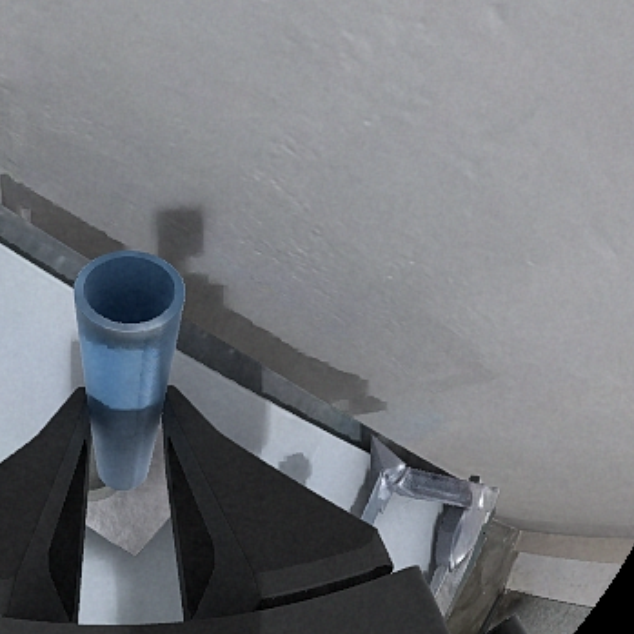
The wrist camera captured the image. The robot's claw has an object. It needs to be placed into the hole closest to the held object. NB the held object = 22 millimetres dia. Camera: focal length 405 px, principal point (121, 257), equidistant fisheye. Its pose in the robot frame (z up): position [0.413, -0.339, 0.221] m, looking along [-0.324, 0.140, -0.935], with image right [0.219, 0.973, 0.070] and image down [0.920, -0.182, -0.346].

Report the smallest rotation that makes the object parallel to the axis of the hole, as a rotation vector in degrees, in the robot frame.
[3, 27, 0]
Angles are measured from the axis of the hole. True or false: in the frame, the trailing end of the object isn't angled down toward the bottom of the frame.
True
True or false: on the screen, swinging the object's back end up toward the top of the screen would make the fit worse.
True
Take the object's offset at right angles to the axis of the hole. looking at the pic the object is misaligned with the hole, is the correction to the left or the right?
to the left
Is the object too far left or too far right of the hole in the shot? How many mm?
Right, 14.0 mm
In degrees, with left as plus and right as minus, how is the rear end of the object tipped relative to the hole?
+3°
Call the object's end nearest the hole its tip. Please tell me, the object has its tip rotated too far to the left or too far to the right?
Too far to the right.
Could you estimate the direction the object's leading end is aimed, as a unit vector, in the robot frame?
[0.45, -0.05, -0.89]
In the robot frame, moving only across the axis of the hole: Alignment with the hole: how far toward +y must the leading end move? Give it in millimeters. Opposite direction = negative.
-13.9
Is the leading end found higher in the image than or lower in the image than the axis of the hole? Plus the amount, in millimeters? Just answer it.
0.8 mm higher
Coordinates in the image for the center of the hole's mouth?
(90, 466)
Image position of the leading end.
(122, 467)
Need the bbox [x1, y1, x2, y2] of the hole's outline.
[59, 436, 121, 495]
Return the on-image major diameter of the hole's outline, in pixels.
62
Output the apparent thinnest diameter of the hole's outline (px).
58
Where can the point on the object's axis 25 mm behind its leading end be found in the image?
(123, 447)
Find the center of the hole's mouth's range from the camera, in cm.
18.7 cm
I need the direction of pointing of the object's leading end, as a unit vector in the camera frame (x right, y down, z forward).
[-0.01, 0.73, 0.68]
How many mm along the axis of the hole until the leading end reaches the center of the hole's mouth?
Can't tell exactly when looking along the axis: roughly 1 to 21 mm. A side view would help.
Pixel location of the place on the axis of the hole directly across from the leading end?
(90, 468)
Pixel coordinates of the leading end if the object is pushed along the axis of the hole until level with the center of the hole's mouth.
(121, 464)
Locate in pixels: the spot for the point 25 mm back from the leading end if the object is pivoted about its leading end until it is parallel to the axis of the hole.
(127, 477)
